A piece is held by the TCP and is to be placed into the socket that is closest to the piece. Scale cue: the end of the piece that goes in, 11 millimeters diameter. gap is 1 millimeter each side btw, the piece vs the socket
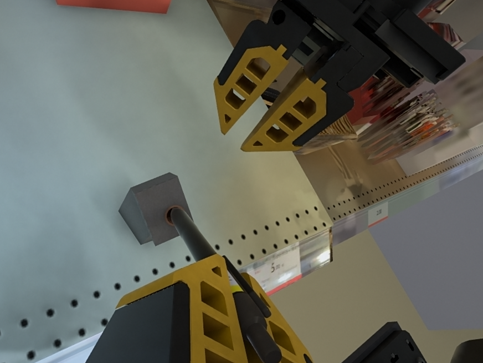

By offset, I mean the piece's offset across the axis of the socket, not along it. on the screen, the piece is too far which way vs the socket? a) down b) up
b

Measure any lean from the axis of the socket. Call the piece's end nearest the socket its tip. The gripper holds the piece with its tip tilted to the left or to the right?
The tip is tilted to the right.

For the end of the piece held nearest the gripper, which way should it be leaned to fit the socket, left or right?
right

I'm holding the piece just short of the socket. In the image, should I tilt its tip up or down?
Down

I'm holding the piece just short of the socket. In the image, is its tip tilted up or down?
Up

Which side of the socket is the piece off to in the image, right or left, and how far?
Left, 1.2 mm

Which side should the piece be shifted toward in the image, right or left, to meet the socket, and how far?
Right, 1.2 mm

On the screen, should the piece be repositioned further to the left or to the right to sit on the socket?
It should be repositioned further to the right.
